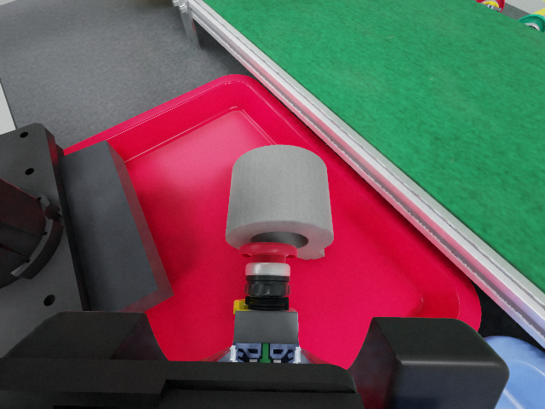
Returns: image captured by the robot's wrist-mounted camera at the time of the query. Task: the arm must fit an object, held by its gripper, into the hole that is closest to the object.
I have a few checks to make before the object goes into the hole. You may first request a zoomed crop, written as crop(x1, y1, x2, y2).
crop(140, 199, 350, 409)
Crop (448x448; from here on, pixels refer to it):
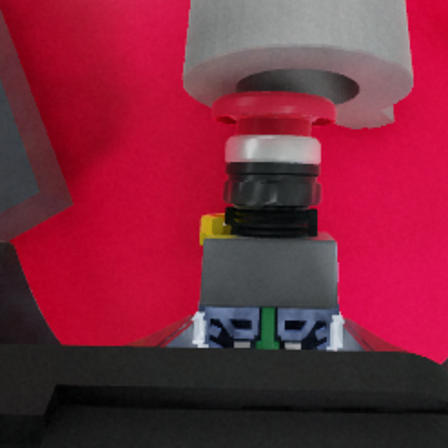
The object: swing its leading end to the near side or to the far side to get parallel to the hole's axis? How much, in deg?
Far side, 9 degrees
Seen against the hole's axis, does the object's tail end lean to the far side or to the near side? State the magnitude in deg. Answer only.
Far side, 9 degrees
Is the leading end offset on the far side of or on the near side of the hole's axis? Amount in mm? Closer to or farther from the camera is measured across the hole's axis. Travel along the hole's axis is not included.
Near side, 5.0 mm
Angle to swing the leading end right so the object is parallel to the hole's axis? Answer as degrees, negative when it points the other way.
0
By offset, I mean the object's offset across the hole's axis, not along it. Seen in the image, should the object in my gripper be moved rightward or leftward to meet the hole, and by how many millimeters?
Rightward, 7.4 mm
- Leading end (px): [274, 96]
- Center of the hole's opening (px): [297, 91]
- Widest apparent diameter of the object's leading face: 111 px
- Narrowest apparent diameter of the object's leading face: 18 px
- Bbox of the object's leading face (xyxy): [218, 86, 330, 104]
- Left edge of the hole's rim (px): [235, 90]
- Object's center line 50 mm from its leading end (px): [270, 269]
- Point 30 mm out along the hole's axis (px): [297, 186]
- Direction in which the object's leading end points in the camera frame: [0.02, -0.95, 0.31]
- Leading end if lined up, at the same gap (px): [297, 101]
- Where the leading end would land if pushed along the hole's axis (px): [274, 85]
